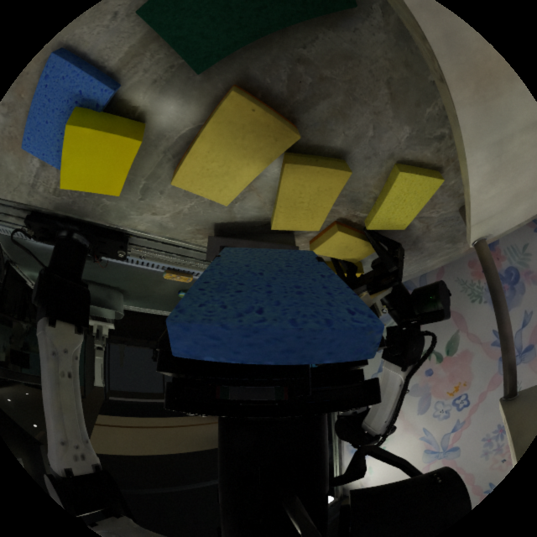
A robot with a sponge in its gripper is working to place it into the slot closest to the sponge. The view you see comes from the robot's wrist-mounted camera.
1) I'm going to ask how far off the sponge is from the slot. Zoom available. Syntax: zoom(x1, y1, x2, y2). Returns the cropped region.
zoom(170, 180, 390, 400)
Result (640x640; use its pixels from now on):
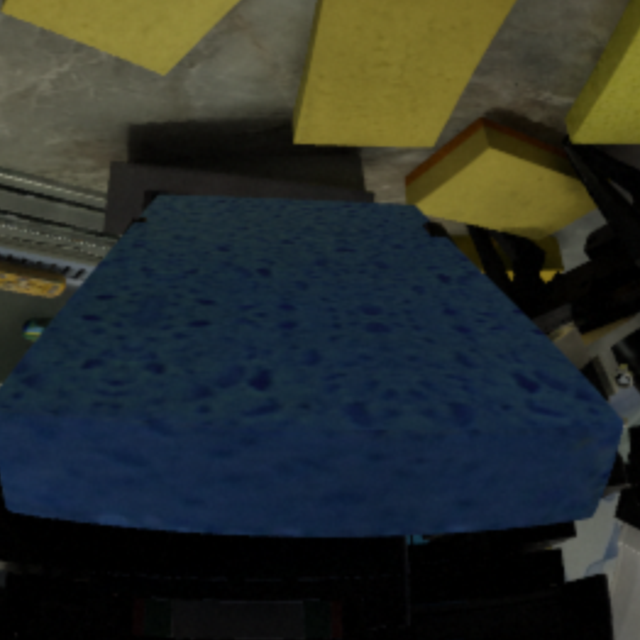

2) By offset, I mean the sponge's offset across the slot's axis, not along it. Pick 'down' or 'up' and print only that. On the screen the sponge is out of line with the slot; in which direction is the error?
up

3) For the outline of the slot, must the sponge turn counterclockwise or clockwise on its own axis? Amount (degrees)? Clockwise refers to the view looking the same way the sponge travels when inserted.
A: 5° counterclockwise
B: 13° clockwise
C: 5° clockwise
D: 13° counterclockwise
C

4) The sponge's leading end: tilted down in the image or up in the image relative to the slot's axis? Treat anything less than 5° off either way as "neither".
up

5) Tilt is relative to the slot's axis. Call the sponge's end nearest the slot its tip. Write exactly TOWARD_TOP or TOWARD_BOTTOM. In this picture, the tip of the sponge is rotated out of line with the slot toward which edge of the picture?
TOWARD_TOP

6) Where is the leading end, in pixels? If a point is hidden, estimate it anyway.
[286, 224]

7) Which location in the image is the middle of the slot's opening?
[224, 217]

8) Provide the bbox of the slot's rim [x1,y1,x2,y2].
[140, 189, 310, 246]

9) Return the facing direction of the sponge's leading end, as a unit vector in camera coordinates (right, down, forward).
[-0.02, -0.29, 0.96]

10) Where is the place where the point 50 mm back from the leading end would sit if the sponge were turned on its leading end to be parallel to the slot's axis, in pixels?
[289, 237]

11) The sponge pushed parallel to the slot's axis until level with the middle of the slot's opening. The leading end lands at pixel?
[284, 211]

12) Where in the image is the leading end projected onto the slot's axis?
[191, 233]
